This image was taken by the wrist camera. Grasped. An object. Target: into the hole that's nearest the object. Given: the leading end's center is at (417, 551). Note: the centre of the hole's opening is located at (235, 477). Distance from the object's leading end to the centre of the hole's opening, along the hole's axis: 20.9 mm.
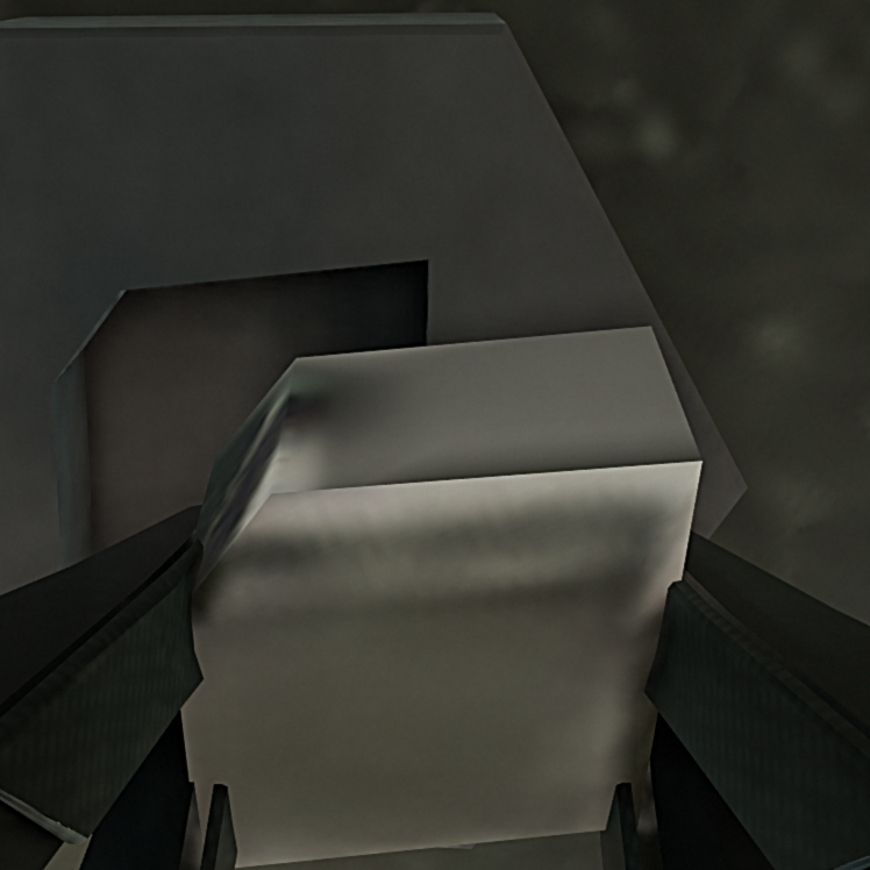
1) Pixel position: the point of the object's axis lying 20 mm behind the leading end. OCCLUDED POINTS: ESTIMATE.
(416, 713)

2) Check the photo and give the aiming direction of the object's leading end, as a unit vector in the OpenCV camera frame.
[0.09, -0.47, 0.88]

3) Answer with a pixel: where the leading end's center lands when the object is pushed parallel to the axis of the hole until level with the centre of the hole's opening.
(417, 459)

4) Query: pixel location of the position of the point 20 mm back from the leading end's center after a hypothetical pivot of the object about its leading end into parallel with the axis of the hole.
(415, 675)

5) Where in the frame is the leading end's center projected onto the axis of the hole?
(202, 569)

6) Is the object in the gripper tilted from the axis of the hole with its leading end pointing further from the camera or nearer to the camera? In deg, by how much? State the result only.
Nearer, 8°

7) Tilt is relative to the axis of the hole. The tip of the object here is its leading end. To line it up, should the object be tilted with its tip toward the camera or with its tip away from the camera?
Tilt it 8° with its tip away from the camera.

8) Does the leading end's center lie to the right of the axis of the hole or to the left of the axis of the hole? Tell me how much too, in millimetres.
Right, 16.8 mm

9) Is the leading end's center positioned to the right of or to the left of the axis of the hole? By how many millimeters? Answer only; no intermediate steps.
Right, 16.8 mm

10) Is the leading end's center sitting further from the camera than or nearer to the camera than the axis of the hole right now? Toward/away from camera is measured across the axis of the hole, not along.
Nearer

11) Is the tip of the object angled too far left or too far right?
Too far left

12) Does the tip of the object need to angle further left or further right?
Further right
